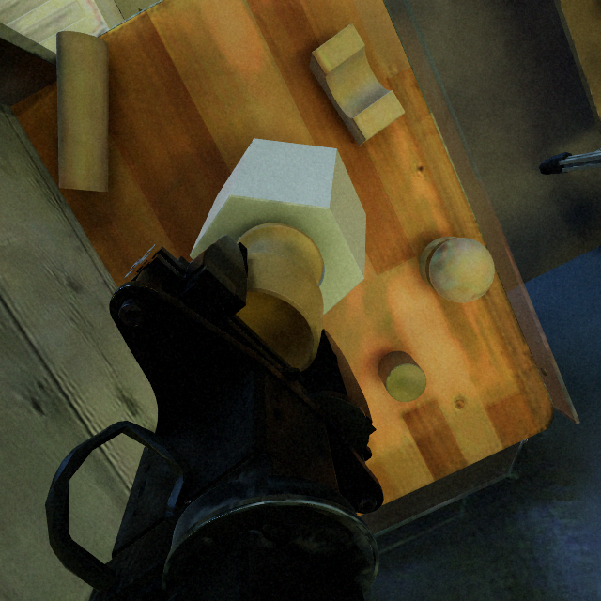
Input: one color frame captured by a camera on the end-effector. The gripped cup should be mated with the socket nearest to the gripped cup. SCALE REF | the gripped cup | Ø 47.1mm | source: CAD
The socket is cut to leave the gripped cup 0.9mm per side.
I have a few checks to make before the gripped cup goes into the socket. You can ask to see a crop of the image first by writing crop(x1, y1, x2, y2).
crop(110, 130, 420, 440)
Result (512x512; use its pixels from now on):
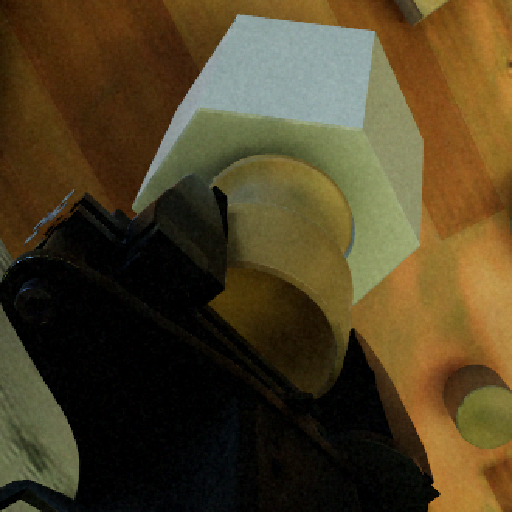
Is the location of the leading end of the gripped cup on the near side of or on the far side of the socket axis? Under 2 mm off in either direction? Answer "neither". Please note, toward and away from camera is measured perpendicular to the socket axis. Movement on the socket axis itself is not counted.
Near side
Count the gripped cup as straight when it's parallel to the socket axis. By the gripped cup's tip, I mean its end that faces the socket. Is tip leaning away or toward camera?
away
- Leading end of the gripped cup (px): [277, 222]
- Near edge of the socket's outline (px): [289, 164]
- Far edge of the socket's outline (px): [261, 282]
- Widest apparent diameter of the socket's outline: 162 px
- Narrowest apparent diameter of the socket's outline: 121 px
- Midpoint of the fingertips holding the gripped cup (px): [252, 300]
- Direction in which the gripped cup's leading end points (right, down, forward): [0.10, -0.56, 0.82]
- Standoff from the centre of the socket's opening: 10.6 mm
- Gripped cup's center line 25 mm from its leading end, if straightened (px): [262, 283]
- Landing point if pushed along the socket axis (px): [282, 199]
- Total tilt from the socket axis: 10°
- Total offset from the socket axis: 11.5 mm
